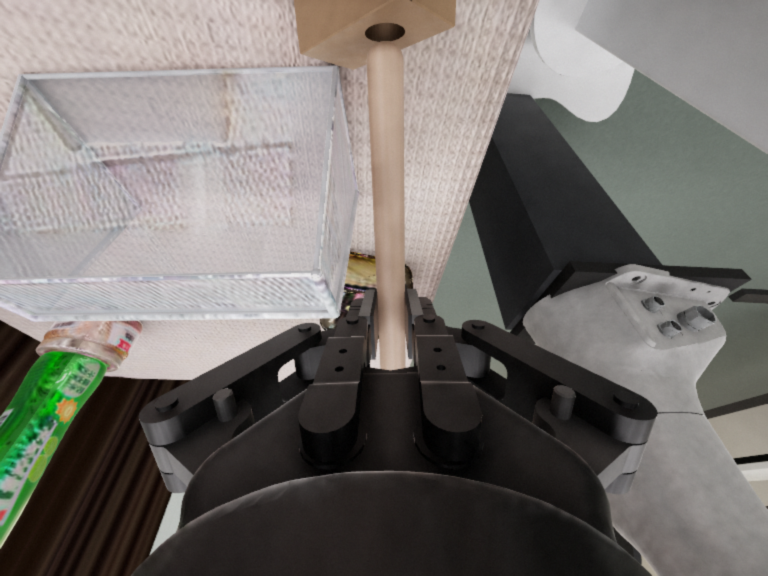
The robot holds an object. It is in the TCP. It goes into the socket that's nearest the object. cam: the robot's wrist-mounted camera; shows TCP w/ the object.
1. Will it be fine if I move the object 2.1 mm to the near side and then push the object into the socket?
Not yet. That move goes the wrong way. Move the object 2.1 mm to the far side. Then slide it straight in.
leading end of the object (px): (384, 45)
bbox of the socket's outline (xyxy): [364, 22, 405, 42]
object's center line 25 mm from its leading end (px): (386, 115)
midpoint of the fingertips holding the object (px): (391, 310)
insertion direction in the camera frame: [-0.04, -0.94, -0.35]
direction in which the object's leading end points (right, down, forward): [-0.03, -0.94, -0.33]
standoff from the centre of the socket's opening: 4.8 mm
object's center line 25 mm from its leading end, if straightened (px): (386, 115)
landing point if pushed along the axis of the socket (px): (384, 30)
